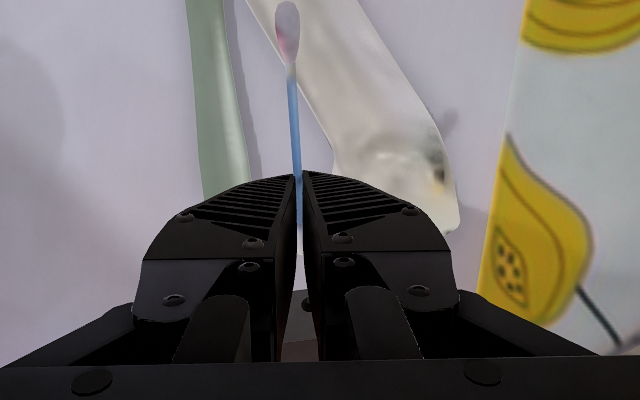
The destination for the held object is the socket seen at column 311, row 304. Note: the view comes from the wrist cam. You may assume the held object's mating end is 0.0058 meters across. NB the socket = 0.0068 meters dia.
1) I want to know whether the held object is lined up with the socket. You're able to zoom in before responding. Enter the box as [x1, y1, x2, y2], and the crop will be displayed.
[220, 140, 430, 350]
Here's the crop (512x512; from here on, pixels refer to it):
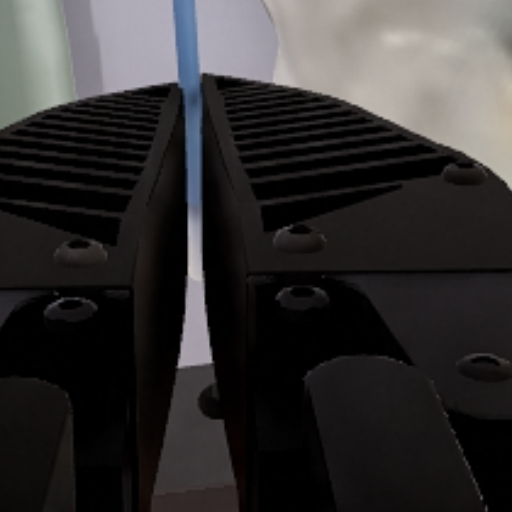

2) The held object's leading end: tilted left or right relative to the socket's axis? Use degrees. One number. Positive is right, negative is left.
-5

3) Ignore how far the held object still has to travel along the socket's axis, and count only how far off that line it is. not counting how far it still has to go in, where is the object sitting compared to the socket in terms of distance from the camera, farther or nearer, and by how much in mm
farther, 7.6 mm

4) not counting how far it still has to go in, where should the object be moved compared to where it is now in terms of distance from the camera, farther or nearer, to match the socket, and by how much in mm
nearer, 7.6 mm

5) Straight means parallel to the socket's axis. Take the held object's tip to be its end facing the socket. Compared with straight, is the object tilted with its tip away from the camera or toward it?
It's tilted with its tip away from the camera.

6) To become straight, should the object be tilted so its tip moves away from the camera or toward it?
It should be tilted so its tip moves toward the camera.
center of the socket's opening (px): (222, 400)
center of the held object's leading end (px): (202, 274)
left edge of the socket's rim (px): (197, 405)
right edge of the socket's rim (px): (246, 394)
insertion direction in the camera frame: [0.12, 0.79, 0.60]
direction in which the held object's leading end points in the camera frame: [0.03, 0.75, 0.66]
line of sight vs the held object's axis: 43°
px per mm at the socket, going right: 7.3
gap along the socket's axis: 16.5 mm
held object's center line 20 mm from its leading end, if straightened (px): (178, 157)
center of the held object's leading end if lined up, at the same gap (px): (204, 315)
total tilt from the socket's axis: 7°
